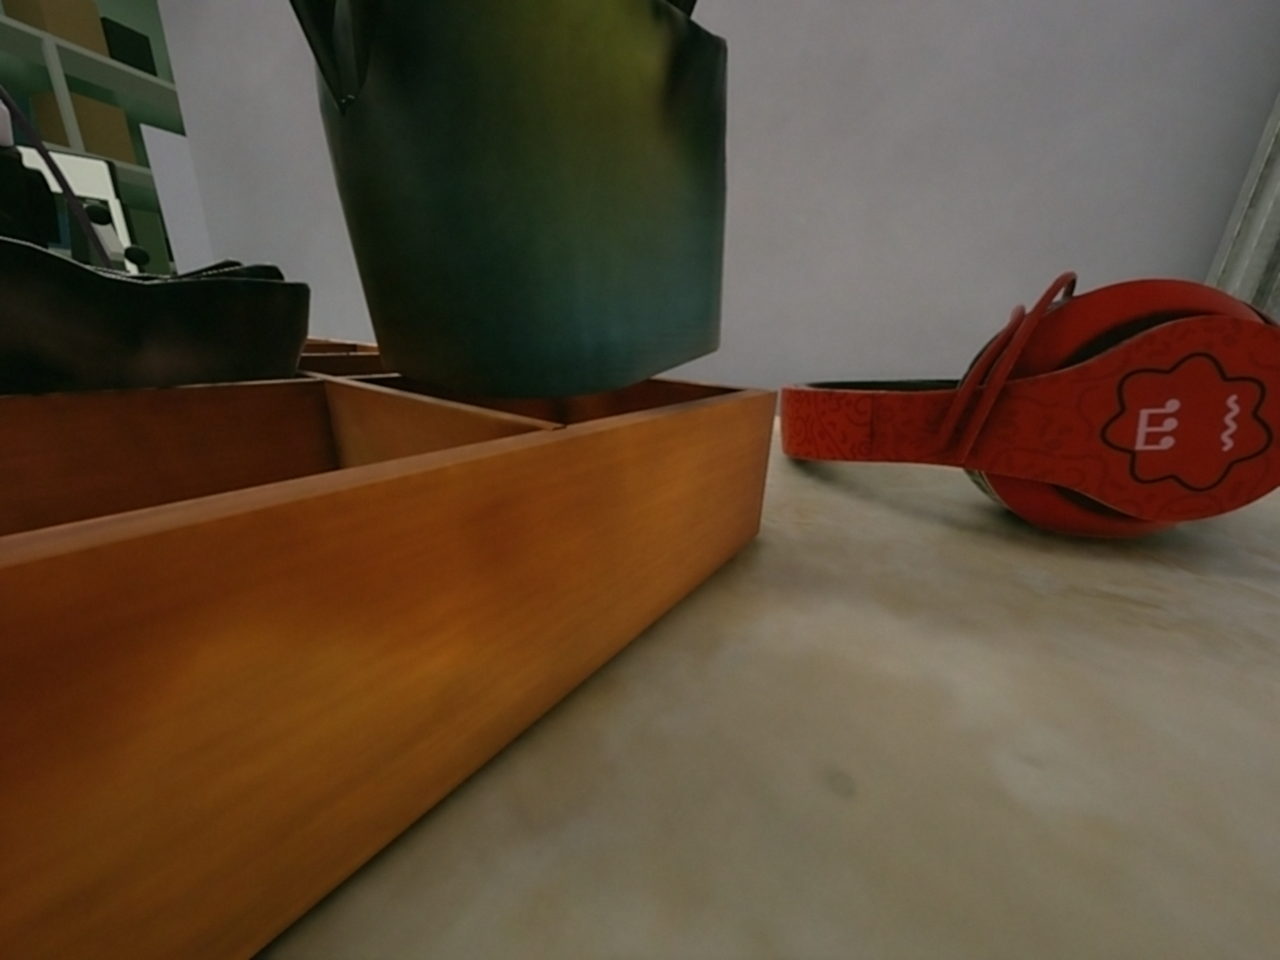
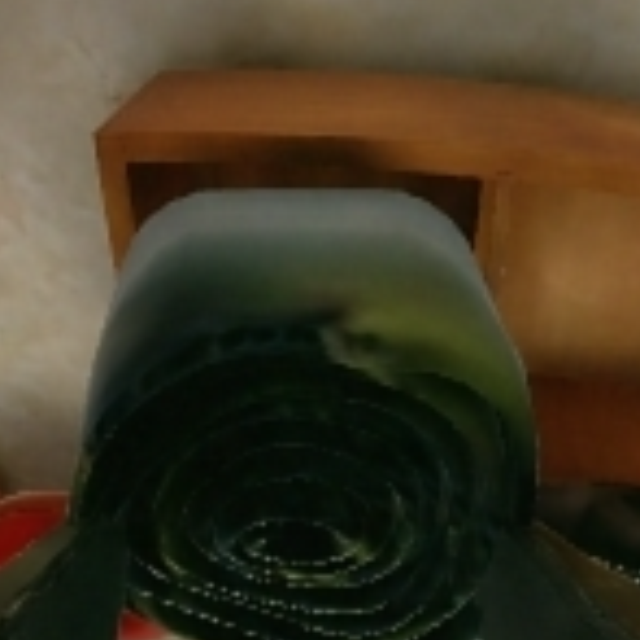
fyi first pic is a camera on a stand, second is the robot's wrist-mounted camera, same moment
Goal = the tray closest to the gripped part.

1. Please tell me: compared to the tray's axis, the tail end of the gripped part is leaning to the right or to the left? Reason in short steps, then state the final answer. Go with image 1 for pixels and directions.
Leading end at (559, 352)
50 mm back along its center line: (537, 133)
If it were straight, that would be at (557, 143)
The difference has a component of 19.4 px to the left
At about 4.28 px/mm, that's 19.4 / 4.28 = 4.5 mm
Its tail end leans asin(4.5 / 50) = 5° that way, so its leading end points to the right
=> left
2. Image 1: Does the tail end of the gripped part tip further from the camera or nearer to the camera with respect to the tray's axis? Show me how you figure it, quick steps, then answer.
If it were straight, the gripped part would be seen about 87° from end-on
It's seen about 79° from end-on
Its tail end leans 87 - 79 = 8° nearer to the camera, so its leading end points further from the camera
=> nearer
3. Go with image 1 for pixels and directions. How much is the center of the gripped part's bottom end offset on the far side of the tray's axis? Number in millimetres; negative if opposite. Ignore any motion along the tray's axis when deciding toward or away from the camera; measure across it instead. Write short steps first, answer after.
Image 1: leading end at (559, 352), tray at (558, 385)
Image 2: leading end at (299, 346), tray at (308, 324)
Let g be the gap along the axis, d the offset away from image 1's camera, and s the offset to the right in image 1
s ≈ 0.4 mm
In image 1 it looks 9.0 mm out along the axis: 0.99 g + 0.12 d = 9.0
In image 2 it looks 5.5 mm out along the axis: 0.57 g + 0.7 d - 0.42 s = 5.5
Solving: g = 9.0 mm, d = 0.8 mm
=> +0.8
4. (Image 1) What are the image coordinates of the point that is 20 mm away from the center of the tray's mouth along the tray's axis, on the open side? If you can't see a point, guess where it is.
(557, 310)
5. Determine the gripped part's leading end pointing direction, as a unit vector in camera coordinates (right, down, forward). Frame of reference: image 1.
[0.02, 0.89, 0.45]
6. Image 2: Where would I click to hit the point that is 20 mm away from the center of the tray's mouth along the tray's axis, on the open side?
(294, 375)
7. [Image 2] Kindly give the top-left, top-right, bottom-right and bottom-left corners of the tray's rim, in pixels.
(124, 161), (499, 179), (460, 466), (167, 437)
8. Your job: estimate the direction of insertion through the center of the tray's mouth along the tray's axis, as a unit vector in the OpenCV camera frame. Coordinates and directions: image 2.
[0.17, -0.69, 0.70]
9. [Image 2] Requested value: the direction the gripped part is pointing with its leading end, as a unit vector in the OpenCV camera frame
[0.01, -0.68, 0.74]
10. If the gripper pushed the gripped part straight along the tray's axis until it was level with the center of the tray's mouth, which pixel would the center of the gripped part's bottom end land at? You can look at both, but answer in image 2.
(305, 325)
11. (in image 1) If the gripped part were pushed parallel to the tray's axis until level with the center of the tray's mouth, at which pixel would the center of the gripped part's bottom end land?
(559, 384)
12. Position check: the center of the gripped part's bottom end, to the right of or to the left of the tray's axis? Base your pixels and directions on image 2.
left
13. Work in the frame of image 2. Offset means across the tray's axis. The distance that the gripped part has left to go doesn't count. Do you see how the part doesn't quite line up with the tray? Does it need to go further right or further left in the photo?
It needs to go further right.
